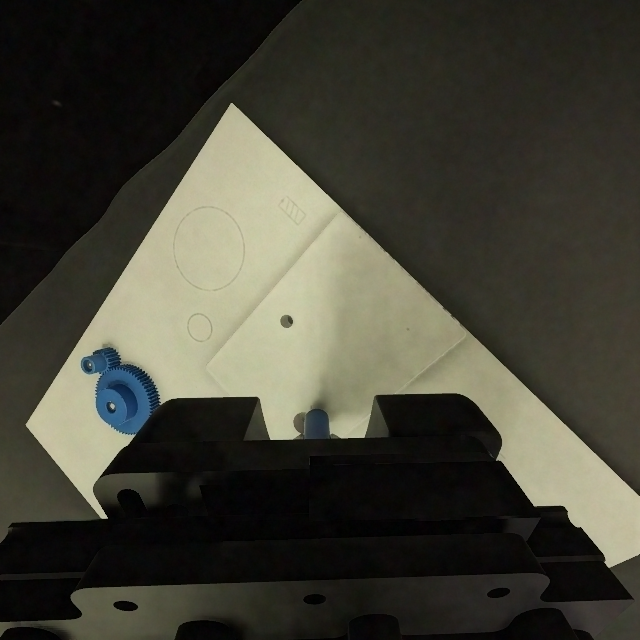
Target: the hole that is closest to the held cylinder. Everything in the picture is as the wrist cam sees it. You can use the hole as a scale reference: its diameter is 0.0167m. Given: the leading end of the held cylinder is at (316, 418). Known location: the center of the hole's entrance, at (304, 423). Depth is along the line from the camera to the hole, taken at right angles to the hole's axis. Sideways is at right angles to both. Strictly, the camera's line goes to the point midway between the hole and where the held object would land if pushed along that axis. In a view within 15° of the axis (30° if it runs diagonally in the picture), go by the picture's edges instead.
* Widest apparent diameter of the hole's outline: 24 px
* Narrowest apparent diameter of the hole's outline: 21 px
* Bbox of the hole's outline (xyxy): [293, 412, 316, 434]
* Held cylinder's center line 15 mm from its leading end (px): (316, 434)
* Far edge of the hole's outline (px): (299, 433)
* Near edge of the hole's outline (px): (309, 414)
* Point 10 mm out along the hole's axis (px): (300, 431)
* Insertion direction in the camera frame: [0.24, -0.13, 0.96]
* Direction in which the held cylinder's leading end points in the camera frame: [-0.02, -0.27, 0.96]
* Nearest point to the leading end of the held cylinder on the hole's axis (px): (303, 426)
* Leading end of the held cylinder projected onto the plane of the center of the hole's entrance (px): (318, 416)
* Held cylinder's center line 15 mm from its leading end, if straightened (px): (310, 430)
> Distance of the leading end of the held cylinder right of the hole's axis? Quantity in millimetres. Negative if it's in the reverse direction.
5.6
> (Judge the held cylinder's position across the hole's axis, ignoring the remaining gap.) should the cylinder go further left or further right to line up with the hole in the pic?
further left
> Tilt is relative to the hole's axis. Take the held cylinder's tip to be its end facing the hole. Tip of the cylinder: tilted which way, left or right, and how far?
17° to the left
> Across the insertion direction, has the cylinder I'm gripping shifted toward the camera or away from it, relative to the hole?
It has shifted toward the camera.
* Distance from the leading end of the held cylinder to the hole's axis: 12.0 mm
